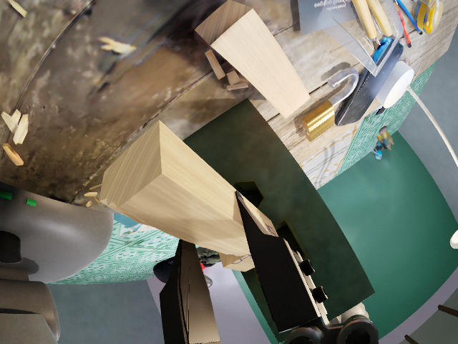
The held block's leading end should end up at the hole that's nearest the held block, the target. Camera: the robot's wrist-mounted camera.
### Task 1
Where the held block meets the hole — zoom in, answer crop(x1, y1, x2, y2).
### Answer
crop(90, 74, 360, 344)
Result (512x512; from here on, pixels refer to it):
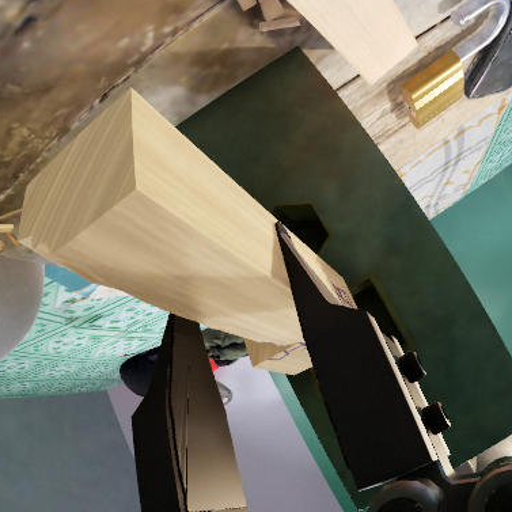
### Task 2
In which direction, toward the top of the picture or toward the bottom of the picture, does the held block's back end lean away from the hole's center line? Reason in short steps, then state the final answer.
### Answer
Leading end at (319, 327)
50 mm back along its center line: (240, 288)
If it were straight, that would be at (272, 331)
The difference has a component of 44.4 px toward the top of the picture
At about 4.24 px/mm, that's 44.4 / 4.24 = 10.5 mm
Its back end leans asin(10.5 / 50) = 12° that way, so its leading end points toward the bottom of the picture
So: up
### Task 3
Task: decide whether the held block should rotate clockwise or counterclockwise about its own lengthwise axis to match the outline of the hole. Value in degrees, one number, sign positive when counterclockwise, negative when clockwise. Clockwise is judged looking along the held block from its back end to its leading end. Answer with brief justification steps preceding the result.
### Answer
Across its leading end, its midline runs from (283, 345) to (356, 306)
Matched to the hole, that would run from (283, 346) to (356, 305)
So it's rolled about 1° clockwise
So: 1
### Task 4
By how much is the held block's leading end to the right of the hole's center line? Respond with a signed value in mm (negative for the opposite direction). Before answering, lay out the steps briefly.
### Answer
Leading end at (319, 327), hole at (346, 336)
Gap along the axis ≈ 6.4 mm
Pushed straight in, it lands at (322, 326)
Its miss has a component of 23.3 px left
Scale that way ≈ 2.73 px/mm
Offset = 23.3 / 2.73 = 8.5 mm
So: -8.5
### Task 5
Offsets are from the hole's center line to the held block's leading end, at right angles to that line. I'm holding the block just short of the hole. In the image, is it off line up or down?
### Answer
up
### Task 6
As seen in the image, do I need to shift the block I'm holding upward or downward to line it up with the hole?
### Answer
downward
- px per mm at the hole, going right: 2.8
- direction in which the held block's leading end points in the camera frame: [0.50, 0.49, 0.72]
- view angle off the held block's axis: 25°
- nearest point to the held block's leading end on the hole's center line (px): (343, 337)
